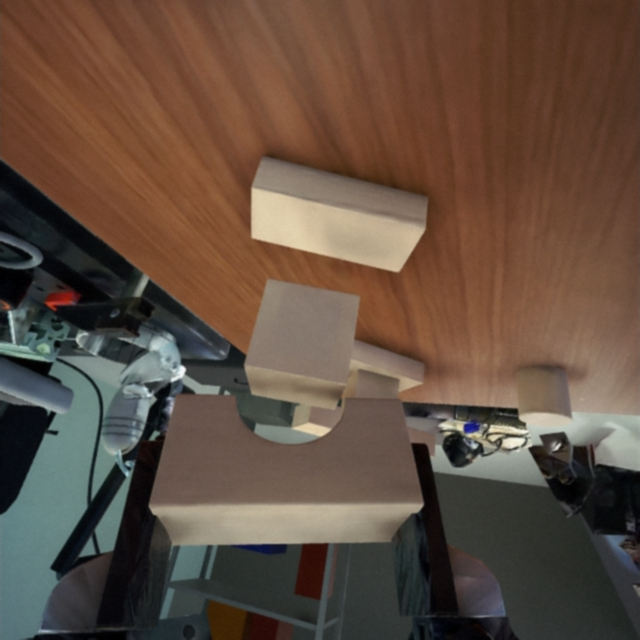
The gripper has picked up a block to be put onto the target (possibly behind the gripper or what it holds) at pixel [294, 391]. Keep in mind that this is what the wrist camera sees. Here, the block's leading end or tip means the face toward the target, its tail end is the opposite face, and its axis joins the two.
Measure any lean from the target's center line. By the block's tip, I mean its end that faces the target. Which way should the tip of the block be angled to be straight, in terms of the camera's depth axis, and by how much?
Toward the camera, 18°

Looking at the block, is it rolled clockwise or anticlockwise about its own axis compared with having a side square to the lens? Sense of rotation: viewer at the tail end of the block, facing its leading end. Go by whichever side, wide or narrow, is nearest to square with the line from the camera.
clockwise

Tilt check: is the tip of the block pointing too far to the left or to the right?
left

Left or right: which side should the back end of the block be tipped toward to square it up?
Left

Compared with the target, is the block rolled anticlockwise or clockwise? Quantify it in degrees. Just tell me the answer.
0 deg
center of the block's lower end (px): [289, 422]
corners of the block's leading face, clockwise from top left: [175, 392], [402, 397], [379, 446], [189, 444]
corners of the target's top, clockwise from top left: [242, 365], [348, 386], [335, 411], [250, 395]
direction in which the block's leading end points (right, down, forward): [-0.04, -0.72, 0.69]
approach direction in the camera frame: [0.17, -0.88, 0.44]
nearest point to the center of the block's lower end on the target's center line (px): [287, 422]
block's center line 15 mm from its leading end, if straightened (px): [278, 476]
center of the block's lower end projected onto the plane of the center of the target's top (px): [295, 391]
